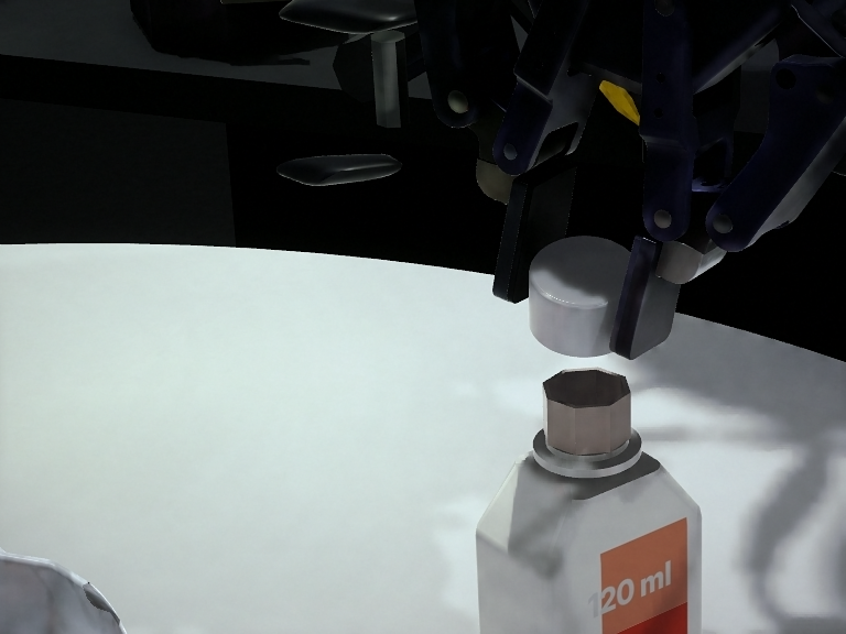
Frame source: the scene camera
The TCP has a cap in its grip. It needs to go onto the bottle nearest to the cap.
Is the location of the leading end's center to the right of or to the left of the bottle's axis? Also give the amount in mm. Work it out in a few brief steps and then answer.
Leading end at [584, 319], bottle at [586, 387]
Gap along the axis ≈ 20.6 mm
Pushed straight on, it lands at [585, 386]
Its miss has a component of 0.7 px to the left
Scale that way ≈ 3.64 px/mm
Offset = 0.7 / 3.64 = 0.2 mm
Answer: Left, 0.2 mm
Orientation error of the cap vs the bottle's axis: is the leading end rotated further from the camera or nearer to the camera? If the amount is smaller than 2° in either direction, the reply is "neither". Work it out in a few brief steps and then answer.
If it were straight, the cap would be seen about 63° from end-on
It's seen about 48° from end-on
Its top leans 63 - 48 = 15° nearer to the camera, so its leading end points further from the camera
Answer: Further
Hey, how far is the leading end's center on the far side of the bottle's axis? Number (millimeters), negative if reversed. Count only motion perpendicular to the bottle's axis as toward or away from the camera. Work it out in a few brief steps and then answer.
Leading end at [584, 319], bottle at [586, 387]
Gap along the axis ≈ 20.6 mm
Pushed straight on, it lands at [585, 386]
Its miss has a component of 0.8 px further from the camera
Scale that way ≈ 1.73 px/mm
Offset = 0.8 / 1.73 = 0.5 mm
Answer: 0.5
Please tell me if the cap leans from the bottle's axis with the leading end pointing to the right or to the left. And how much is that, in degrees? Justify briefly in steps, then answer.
Leading end at [584, 319]
10 mm back along its center line: [584, 292]
If it were straight, that would be at [583, 286]
The difference has a component of 0.7 px to the right
At about 3.71 px/mm, that's 0.7 / 3.71 = 0.2 mm
Its top leans asin(0.2 / 10) = 1° that way, so its leading end points to the left
Answer: Left, 1°
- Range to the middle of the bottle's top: 76.7 cm
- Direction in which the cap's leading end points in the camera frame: [0.03, 0.74, 0.67]
